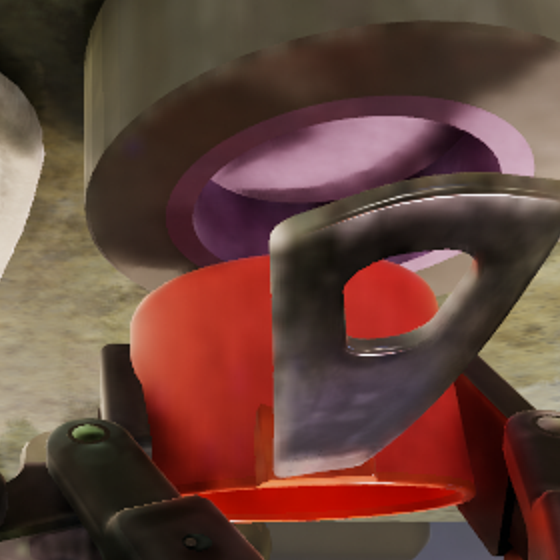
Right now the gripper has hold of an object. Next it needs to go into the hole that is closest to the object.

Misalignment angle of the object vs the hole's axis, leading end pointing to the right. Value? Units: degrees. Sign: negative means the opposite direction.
1

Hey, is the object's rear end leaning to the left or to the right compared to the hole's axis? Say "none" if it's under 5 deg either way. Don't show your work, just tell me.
none

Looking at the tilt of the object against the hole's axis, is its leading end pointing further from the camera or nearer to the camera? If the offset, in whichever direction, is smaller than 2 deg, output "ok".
Nearer

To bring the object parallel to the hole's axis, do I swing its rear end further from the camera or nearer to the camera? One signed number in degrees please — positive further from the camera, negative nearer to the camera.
-8

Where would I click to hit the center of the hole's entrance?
(341, 209)

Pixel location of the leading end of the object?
(275, 299)

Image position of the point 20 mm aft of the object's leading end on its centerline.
(287, 412)

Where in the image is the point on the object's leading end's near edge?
(262, 249)

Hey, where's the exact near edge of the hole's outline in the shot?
(335, 120)

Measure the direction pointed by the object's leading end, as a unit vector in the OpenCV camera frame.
[-0.01, -0.94, 0.34]

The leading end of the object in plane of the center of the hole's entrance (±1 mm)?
No

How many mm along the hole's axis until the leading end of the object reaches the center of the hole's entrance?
17 mm

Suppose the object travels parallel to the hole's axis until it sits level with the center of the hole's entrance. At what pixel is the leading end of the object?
(266, 217)

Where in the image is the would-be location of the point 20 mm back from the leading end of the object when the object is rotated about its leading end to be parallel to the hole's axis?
(288, 407)
